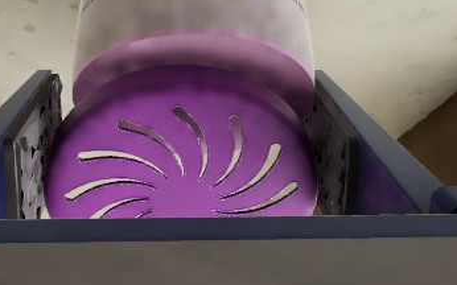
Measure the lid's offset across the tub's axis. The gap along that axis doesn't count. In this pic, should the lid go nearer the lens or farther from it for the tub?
Nearer

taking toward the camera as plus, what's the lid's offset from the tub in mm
-8.9 mm

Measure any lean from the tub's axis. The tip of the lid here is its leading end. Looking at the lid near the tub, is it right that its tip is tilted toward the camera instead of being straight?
No

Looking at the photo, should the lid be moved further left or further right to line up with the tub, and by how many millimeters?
Further right, 2.8 mm

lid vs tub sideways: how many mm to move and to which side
2.8 mm, right

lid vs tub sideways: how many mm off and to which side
2.8 mm, left
